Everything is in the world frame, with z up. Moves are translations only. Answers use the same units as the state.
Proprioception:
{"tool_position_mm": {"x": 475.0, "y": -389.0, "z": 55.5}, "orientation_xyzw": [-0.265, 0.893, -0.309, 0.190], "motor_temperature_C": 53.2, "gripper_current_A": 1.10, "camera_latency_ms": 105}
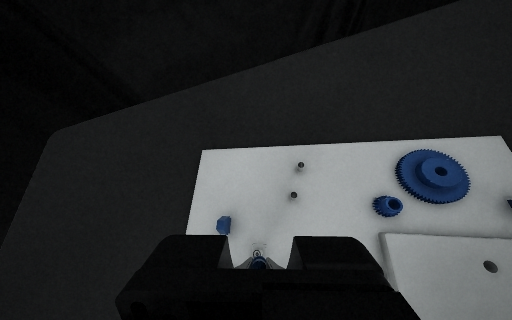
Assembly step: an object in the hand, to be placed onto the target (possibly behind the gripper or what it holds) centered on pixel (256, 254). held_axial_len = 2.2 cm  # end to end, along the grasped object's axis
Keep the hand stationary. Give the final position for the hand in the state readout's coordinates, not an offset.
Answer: {"x": 475.0, "y": -389.0, "z": 55.5}
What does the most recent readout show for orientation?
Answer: [-0.265, 0.893, -0.309, 0.190]
